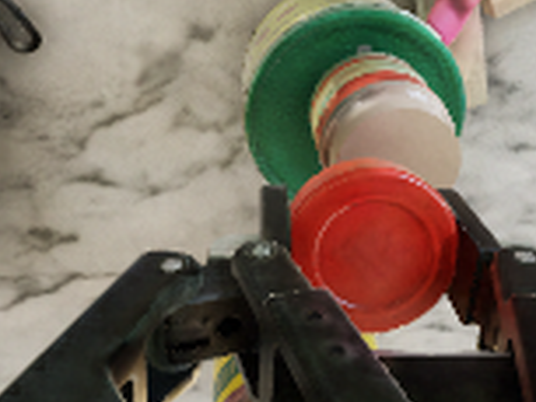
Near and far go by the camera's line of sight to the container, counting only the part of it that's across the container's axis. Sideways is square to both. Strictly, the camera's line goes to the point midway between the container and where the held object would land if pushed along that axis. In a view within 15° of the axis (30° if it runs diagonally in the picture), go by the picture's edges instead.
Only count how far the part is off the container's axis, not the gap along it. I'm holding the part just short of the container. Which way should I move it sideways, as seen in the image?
Right.
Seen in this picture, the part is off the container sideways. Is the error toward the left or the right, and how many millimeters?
Toward the left, 17.3 mm
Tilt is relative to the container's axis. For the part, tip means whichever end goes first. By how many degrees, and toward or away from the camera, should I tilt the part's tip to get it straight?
13 degrees, toward the camera.
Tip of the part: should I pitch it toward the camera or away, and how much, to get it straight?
Toward, 13°
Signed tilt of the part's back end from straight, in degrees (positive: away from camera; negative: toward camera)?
-13°
